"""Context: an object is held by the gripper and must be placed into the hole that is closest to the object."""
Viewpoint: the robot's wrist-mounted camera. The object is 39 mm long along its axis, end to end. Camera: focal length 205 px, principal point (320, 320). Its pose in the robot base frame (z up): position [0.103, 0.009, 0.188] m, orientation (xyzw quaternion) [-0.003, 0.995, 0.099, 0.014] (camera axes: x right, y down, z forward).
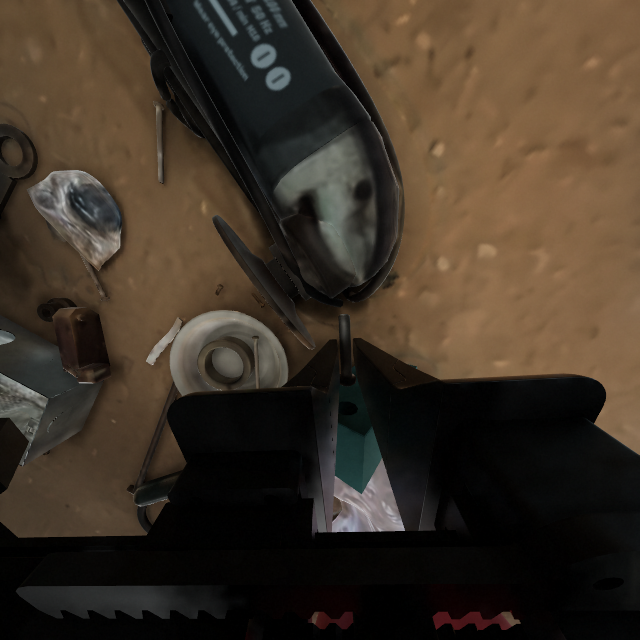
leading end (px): (346, 383)
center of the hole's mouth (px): (346, 408)
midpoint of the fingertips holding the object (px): (343, 348)
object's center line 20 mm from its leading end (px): (345, 349)
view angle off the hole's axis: 56°
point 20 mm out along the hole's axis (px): (347, 375)
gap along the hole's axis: 14.7 mm
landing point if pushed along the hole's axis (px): (346, 407)
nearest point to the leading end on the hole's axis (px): (347, 384)
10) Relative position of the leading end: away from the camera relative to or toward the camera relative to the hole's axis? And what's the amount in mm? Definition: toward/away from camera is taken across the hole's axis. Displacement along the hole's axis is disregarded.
0.4 mm away
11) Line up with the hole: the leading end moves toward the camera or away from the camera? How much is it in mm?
0.4 mm toward
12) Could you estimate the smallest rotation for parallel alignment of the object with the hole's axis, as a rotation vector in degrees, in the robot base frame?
[0, 0, -4]
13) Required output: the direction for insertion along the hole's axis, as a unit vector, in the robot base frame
[0.00, 1.00, 0.00]
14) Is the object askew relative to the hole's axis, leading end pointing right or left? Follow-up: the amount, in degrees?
4° right
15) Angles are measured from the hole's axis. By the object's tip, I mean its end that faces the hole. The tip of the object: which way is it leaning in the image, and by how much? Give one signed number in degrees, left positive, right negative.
-4°
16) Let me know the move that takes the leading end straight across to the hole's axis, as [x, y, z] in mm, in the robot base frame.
[-0.1, 0.0, 0.4]
